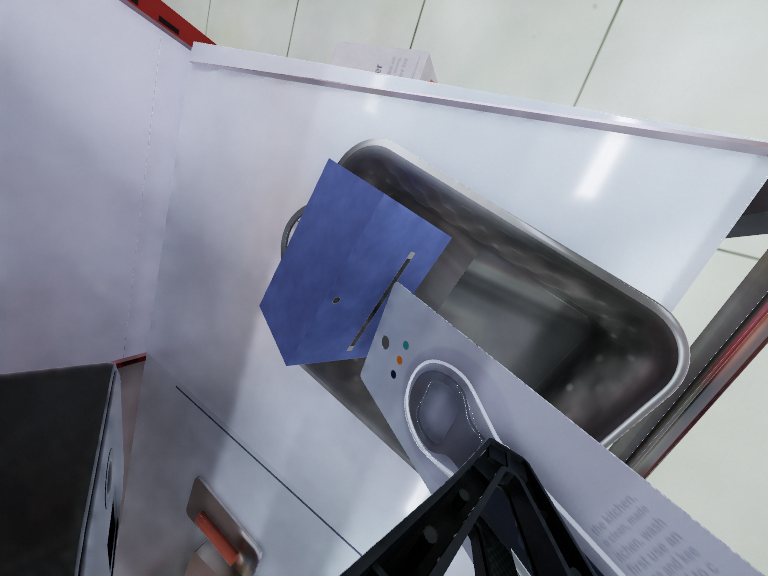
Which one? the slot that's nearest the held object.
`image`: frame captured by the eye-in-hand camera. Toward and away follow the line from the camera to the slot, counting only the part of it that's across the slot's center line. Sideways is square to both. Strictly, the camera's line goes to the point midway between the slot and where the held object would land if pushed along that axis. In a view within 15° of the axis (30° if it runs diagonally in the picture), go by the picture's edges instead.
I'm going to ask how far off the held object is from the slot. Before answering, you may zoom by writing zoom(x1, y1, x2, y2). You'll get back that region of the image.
zoom(210, 210, 530, 530)
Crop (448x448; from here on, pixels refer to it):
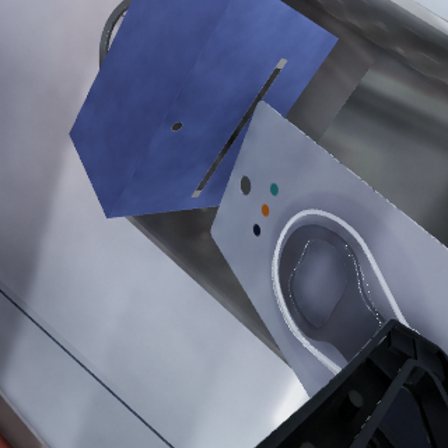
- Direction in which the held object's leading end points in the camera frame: [-0.50, -0.45, 0.74]
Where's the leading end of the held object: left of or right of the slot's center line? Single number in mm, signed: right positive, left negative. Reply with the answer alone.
-12
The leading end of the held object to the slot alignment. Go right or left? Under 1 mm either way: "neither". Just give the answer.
Right
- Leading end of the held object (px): (233, 170)
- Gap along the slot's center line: 16 mm
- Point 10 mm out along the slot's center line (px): (247, 146)
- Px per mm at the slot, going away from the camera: 1.1
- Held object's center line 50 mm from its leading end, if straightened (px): (308, 264)
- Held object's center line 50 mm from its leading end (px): (302, 255)
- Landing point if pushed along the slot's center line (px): (214, 147)
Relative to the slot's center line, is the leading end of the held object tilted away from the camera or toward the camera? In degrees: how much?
Away, 13°
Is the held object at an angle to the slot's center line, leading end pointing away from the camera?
Yes
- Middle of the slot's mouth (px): (235, 133)
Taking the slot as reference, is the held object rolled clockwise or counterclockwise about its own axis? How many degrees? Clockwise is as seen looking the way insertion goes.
Counterclockwise, 10°
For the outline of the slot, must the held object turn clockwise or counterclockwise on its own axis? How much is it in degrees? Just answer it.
Clockwise, 10°
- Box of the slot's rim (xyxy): [195, 67, 281, 190]
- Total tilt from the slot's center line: 13°
